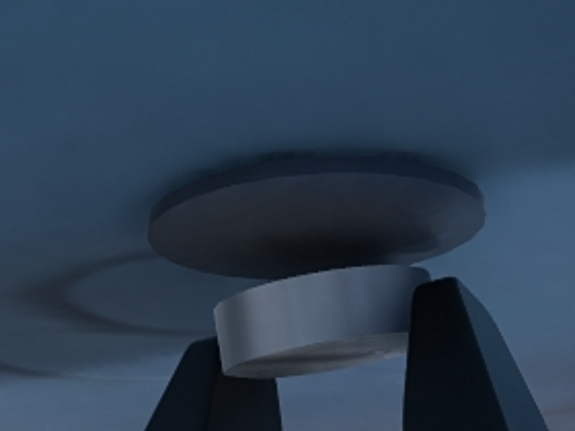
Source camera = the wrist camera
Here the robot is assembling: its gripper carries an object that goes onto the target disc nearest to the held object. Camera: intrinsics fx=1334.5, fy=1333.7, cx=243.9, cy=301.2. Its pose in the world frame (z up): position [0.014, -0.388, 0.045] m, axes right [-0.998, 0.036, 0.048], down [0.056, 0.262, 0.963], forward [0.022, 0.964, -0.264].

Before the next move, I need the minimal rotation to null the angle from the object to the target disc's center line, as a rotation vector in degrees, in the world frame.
[5, 6, 0]
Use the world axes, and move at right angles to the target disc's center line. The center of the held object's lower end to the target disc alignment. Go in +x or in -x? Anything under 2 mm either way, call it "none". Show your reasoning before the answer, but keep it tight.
Move right ≈ -0.2 mm, along [-1.00, -0.04, 0.00]
Move away from the camera ≈ -4.7 mm, along [-0.04, 1.00, 0.00]
x: -0.2 × -1.0 + -4.7 × -0.04 = 0.4 mm
Answer: none
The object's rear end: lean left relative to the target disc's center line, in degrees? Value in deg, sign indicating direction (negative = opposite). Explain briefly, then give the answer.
Leading end at (321, 293)
10 mm back along its center line: (340, 401)
If it were straight, that would be at (328, 401)
The difference has a component of 11.6 px right
At about 11.16 px/mm, that's 11.6 / 11.16 = 1.0 mm
Its rear end leans asin(1.0 / 10) = 6° that way, so its leading end points left
Answer: -6
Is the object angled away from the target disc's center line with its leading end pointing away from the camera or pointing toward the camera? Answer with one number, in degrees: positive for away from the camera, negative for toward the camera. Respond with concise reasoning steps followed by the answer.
If it were straight, the object would be seen about 75° from end-on
It's seen about 79° from end-on
Its rear end leans 79 - 75 = 4° away from the camera, so its leading end points toward the camera
Answer: -4
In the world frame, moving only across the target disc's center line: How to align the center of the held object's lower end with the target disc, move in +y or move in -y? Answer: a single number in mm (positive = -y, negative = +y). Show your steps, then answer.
Move right ≈ -0.2 mm, along [-1.00, -0.04, 0.00]
Move away from the camera ≈ -4.7 mm, along [-0.04, 1.00, 0.00]
y: -0.2 × -0.04 + -4.7 × 1.0 = -4.7 mm
Answer: 4.7
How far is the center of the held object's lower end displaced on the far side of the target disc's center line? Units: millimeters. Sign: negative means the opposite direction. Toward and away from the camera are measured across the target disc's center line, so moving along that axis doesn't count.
4.7
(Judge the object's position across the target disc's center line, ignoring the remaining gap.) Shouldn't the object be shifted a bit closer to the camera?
Yes
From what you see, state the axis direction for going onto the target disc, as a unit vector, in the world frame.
[0.00, 0.00, -1.00]
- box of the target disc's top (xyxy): [148, 173, 485, 280]
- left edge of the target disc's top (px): (148, 244)
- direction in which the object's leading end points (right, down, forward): [-0.16, -0.97, 0.19]
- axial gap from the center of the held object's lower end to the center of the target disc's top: 4.3 mm
